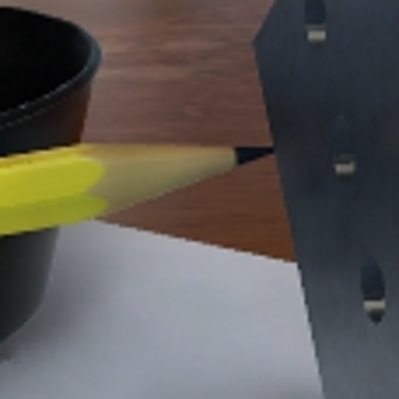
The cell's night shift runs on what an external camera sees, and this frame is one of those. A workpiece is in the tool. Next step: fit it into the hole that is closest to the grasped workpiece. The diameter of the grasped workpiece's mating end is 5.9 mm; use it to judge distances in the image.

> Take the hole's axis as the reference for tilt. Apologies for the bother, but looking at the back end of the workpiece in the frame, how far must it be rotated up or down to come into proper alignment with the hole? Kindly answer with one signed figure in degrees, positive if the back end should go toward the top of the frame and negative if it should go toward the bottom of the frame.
+4°
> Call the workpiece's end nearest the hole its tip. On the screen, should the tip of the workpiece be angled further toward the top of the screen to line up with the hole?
No
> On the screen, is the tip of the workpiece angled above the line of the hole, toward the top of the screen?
Yes
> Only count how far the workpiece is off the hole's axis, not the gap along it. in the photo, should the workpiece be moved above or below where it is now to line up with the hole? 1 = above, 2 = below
2
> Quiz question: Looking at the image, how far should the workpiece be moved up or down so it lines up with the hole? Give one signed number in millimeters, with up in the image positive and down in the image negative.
-0.7 mm
